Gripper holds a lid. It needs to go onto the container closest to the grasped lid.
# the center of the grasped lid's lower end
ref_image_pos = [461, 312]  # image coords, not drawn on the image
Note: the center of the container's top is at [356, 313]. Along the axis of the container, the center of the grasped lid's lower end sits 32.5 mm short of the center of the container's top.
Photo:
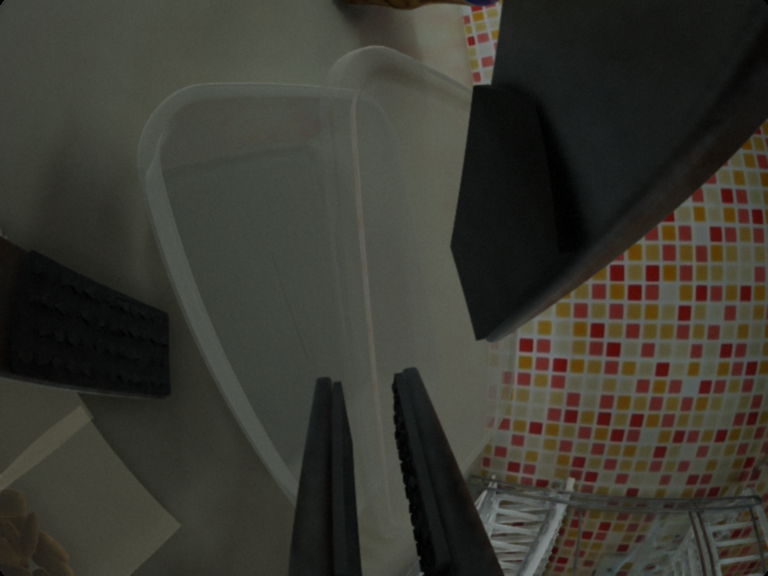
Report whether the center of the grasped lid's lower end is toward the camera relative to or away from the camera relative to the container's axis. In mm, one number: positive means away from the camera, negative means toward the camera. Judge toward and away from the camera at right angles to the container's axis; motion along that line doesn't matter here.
22.3
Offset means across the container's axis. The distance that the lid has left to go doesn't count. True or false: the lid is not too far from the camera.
False
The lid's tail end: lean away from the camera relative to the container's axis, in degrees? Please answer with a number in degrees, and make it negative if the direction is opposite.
-7
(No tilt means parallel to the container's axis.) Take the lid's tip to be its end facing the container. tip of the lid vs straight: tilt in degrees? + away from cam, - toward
+7°
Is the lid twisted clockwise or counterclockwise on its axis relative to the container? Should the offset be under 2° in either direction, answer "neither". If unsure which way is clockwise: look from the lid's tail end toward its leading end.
clockwise
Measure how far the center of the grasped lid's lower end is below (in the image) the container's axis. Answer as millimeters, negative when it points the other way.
-2.4
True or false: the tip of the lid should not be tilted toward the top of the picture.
True
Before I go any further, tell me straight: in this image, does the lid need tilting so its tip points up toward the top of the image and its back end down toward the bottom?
No
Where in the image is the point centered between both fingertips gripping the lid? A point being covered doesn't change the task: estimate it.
[370, 409]
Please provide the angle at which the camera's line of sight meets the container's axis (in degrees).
52°
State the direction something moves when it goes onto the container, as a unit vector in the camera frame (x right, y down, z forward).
[-0.84, -0.01, 0.55]
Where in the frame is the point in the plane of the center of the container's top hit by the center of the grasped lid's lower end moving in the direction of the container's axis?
[388, 309]
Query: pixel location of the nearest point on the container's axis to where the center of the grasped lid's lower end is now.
[437, 318]
